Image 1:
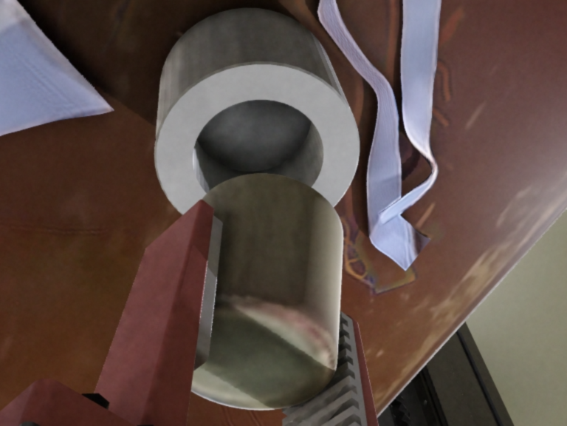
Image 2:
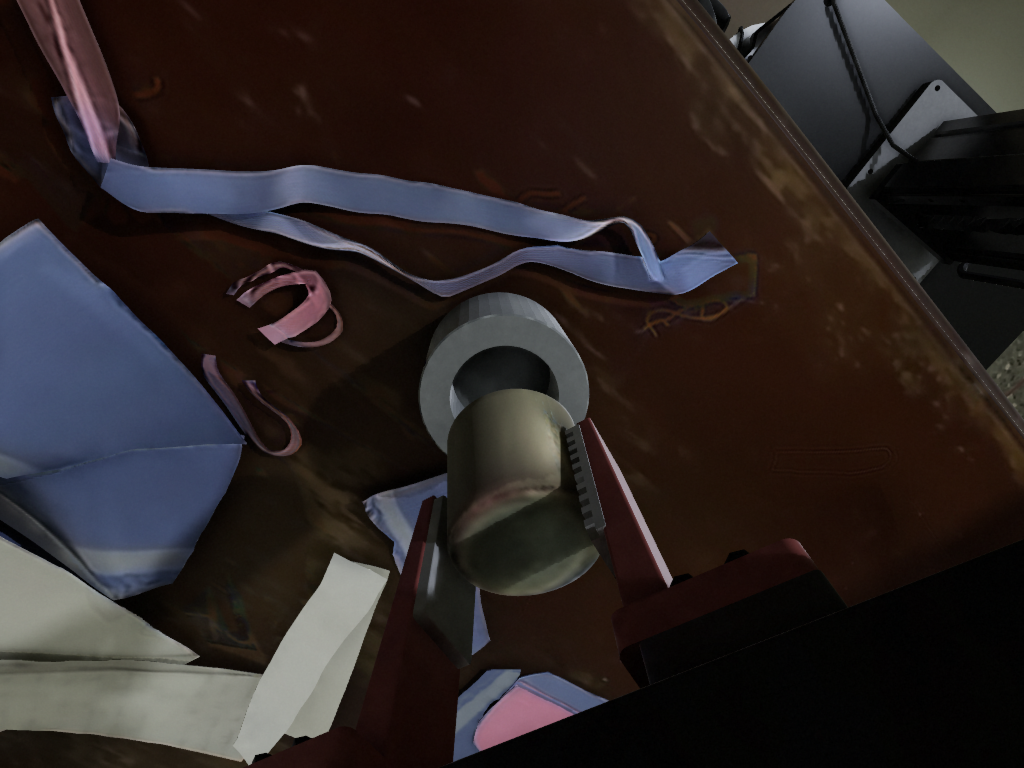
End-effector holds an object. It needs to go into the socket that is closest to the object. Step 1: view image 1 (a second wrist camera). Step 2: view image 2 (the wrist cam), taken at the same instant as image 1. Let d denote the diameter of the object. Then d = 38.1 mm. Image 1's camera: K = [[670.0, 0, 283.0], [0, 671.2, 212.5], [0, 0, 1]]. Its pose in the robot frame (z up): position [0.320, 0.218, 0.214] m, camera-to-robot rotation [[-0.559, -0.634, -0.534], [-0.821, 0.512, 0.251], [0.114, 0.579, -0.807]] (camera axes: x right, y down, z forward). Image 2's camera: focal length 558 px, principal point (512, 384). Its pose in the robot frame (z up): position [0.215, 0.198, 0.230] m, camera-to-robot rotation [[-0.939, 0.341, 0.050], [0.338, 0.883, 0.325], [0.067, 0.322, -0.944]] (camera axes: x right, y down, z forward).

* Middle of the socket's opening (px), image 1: (258, 159)
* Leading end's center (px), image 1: (268, 229)
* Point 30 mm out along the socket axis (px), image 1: (268, 219)
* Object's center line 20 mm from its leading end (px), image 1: (258, 287)
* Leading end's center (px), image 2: (511, 440)
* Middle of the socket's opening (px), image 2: (504, 398)
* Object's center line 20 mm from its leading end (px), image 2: (518, 485)
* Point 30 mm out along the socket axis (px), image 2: (510, 432)
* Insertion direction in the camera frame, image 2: [-0.07, -0.32, 0.94]
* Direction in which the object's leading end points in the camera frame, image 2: [-0.10, -0.53, 0.84]
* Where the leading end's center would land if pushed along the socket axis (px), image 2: (505, 399)
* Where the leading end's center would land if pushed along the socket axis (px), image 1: (257, 160)
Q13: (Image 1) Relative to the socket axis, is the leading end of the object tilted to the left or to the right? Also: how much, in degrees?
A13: 13° right
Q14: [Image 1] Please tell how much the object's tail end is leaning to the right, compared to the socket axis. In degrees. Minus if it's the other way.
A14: -13
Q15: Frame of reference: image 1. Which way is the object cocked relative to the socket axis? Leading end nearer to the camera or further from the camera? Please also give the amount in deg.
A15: 4° nearer
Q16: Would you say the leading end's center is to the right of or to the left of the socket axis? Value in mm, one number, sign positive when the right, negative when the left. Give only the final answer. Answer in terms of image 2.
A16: 0.2
